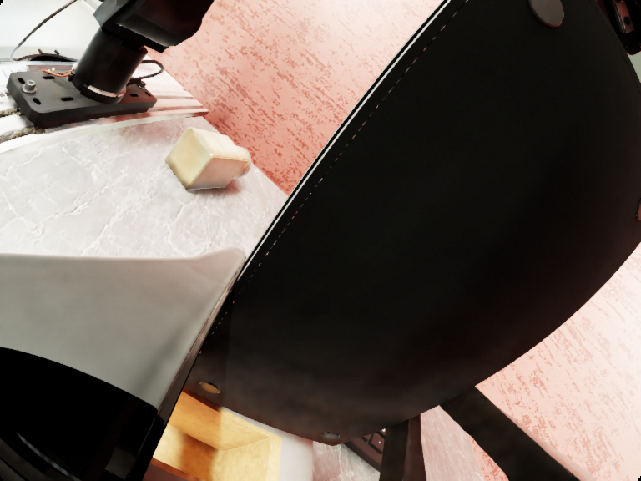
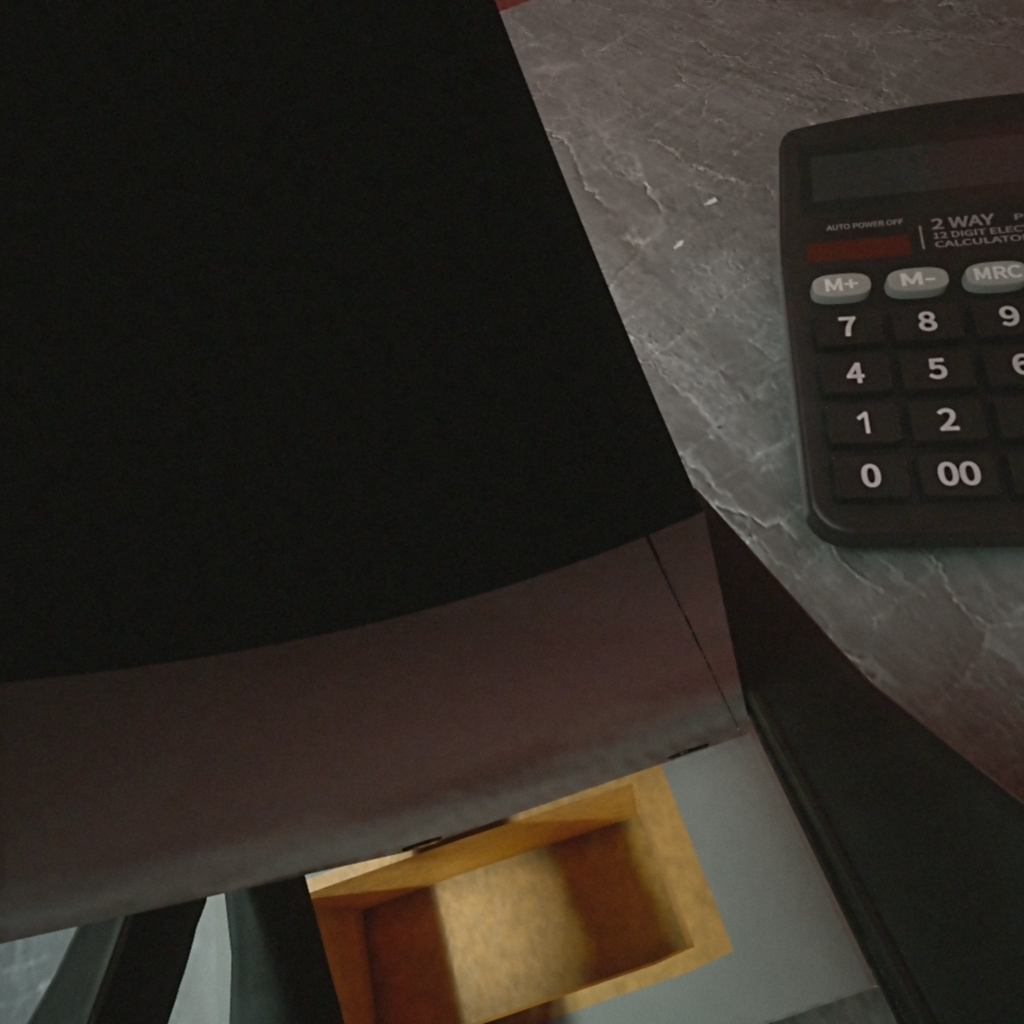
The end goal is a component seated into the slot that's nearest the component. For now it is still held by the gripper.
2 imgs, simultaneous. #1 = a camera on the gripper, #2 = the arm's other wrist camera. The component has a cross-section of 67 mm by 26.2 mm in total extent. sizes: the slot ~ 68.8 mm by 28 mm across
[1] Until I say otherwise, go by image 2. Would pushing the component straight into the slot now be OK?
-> Not yet. Swing the component's back end 9° to the right and 11° toward the top of the picture, pivoting on its leading end. Move the component 14.3 mm to the left and 31.2 mm toward the bottom of the picture. Then push it straight in.
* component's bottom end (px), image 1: [267, 394]
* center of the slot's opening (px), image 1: [187, 432]
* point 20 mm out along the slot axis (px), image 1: [215, 421]
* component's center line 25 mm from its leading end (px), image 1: [299, 372]
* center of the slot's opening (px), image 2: [478, 923]
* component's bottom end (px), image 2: [546, 724]
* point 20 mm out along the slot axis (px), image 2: [449, 919]
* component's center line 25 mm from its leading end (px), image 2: [500, 714]
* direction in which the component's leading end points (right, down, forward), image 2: [0.32, 0.34, 0.89]
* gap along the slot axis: 10.4 mm
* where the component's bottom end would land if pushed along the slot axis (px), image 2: [553, 738]
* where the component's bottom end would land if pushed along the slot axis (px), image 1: [251, 401]

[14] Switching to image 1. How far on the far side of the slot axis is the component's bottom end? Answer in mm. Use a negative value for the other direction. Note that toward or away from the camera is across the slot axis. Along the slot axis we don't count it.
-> 34.3

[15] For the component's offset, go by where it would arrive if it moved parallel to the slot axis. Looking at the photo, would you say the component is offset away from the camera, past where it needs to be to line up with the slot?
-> Yes
